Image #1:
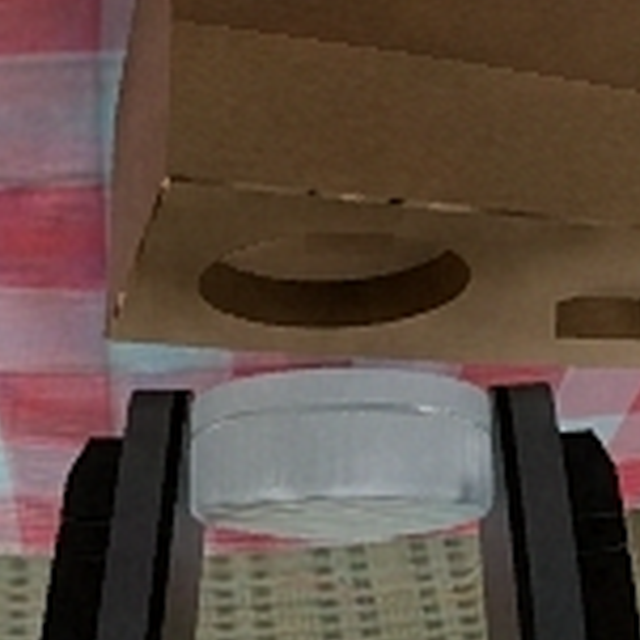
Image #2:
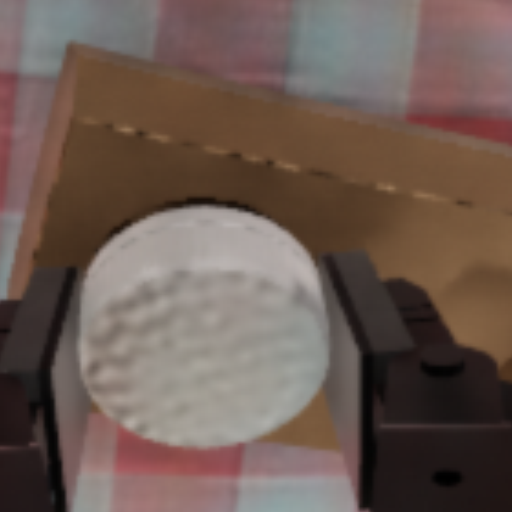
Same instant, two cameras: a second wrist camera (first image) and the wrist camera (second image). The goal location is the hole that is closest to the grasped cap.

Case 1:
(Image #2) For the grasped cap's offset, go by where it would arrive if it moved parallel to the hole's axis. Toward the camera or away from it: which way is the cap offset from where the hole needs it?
Toward

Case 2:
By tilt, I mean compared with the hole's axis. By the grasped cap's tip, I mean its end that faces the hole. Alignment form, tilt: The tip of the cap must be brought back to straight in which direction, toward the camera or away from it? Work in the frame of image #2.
The tip must be brought back 2° toward the camera.

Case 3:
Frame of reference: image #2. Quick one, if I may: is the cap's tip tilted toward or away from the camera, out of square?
Away
